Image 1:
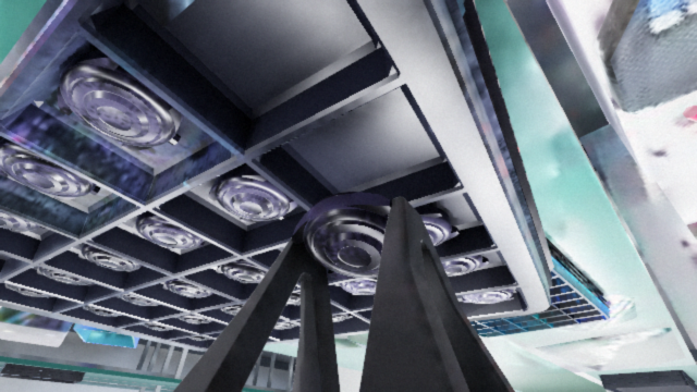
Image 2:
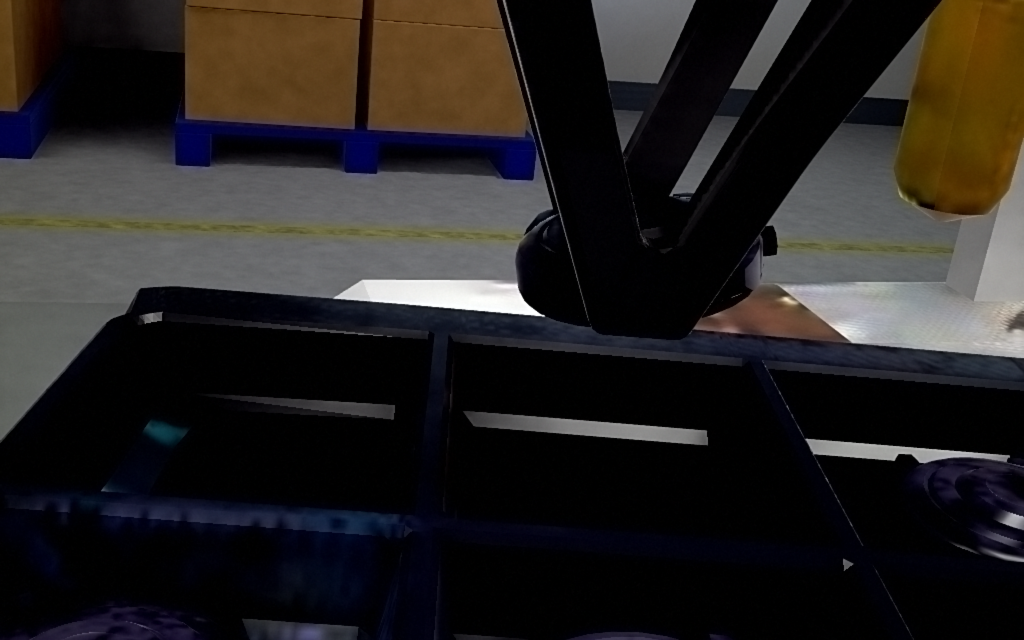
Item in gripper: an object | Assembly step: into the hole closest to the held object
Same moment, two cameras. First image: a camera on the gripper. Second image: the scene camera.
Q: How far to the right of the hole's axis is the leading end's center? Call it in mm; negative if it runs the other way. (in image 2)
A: 0.2
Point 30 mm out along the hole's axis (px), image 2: (642, 261)
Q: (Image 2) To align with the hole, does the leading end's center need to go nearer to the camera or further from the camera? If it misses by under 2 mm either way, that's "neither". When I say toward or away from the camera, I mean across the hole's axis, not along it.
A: neither
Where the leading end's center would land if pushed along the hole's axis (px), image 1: (360, 175)
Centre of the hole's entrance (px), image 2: (617, 424)
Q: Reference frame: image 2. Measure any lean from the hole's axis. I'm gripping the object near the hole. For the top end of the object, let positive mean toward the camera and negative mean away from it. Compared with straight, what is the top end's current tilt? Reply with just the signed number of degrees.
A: 2.5
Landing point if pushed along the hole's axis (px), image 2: (618, 425)
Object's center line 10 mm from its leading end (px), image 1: (355, 250)
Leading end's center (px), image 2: (639, 284)
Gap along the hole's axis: 26.1 mm
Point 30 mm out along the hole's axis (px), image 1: (359, 237)
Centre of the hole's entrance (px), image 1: (361, 174)
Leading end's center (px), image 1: (359, 229)
